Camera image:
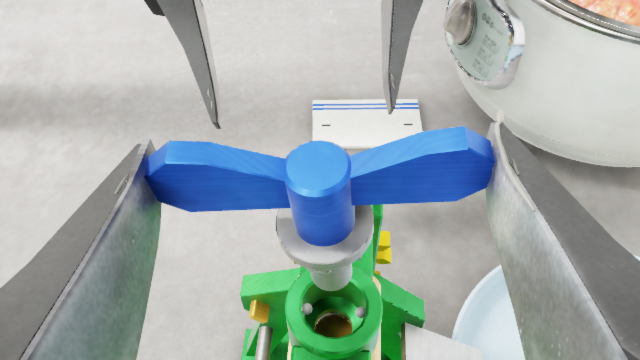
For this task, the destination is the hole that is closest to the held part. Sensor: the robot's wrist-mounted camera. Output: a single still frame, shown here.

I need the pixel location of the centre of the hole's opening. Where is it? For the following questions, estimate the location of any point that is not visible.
[333, 305]
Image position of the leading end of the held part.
[331, 273]
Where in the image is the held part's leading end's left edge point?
[311, 273]
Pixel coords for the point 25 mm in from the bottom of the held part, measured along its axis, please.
[325, 230]
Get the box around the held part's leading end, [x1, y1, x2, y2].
[311, 255, 352, 293]
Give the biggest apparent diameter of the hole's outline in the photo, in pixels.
66
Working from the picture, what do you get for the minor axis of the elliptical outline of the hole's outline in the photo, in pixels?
61
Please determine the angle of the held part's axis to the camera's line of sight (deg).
26
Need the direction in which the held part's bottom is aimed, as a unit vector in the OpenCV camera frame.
[0.08, 0.58, 0.81]
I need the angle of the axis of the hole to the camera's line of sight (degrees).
24
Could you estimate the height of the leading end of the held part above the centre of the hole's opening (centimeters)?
1.43
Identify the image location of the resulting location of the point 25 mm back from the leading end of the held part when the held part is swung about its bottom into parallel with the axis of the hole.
[332, 227]
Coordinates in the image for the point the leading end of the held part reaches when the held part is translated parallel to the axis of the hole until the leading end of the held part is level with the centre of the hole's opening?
[331, 295]
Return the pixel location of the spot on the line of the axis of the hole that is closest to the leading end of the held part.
[334, 284]
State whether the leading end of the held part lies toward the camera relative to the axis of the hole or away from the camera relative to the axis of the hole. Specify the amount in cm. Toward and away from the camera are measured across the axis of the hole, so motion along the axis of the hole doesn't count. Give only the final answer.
0.33 cm away
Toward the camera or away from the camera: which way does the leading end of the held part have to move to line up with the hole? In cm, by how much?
0.33 cm toward
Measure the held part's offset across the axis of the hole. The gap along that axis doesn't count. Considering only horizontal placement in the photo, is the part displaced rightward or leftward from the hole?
It's displaced leftward.
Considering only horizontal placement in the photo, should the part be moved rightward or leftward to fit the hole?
It should be moved rightward.
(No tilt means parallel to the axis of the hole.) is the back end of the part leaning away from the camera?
no
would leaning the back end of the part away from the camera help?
yes
